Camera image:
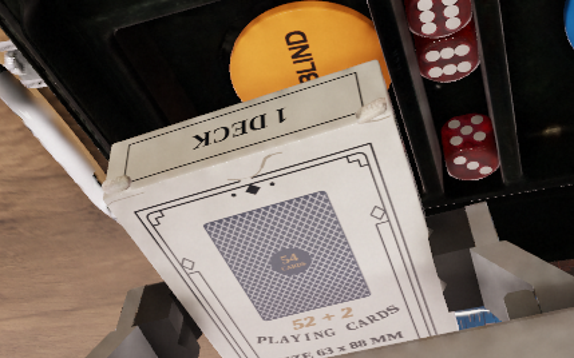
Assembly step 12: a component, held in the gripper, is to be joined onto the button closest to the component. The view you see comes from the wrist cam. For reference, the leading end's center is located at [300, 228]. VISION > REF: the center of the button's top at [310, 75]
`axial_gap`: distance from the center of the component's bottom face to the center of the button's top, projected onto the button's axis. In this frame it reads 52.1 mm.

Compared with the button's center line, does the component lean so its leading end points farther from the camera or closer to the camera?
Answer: Farther
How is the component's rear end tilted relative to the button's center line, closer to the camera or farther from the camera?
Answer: Closer
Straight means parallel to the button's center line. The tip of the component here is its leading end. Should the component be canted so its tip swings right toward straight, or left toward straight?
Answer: Right
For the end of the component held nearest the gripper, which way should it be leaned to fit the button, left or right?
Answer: left
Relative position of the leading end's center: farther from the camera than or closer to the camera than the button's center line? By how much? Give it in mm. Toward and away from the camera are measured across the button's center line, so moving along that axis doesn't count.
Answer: 6 mm farther
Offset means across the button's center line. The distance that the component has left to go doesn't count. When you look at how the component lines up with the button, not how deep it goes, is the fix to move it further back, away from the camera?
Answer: No
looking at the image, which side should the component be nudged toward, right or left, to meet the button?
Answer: right
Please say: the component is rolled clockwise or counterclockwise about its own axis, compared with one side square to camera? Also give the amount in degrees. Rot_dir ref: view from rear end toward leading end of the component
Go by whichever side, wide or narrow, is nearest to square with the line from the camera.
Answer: 15° counterclockwise
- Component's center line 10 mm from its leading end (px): [303, 257]
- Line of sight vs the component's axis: 47°
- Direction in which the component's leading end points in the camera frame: [-0.02, -0.72, 0.69]
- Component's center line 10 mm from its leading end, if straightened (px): [299, 260]
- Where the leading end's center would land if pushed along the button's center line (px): [305, 91]
